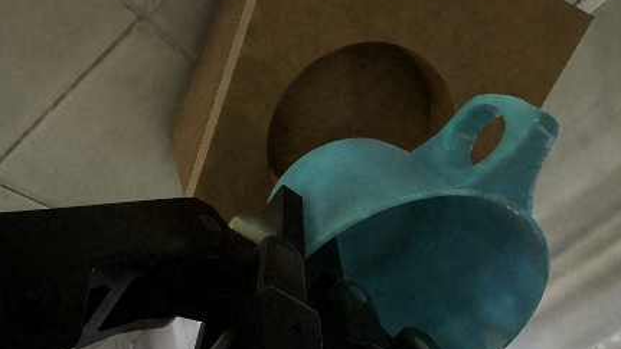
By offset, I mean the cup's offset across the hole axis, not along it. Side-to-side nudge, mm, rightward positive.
10.0 mm
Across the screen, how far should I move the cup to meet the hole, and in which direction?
10.0 mm to the right
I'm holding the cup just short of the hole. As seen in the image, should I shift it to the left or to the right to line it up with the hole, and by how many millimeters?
To the right, 10.0 mm
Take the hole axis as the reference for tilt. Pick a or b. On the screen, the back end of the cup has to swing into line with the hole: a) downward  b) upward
b
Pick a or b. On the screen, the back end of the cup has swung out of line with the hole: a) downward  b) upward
a
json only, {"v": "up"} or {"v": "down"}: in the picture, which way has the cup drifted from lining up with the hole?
{"v": "down"}
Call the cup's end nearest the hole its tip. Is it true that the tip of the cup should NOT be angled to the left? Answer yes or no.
yes
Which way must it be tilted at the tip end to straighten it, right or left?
right
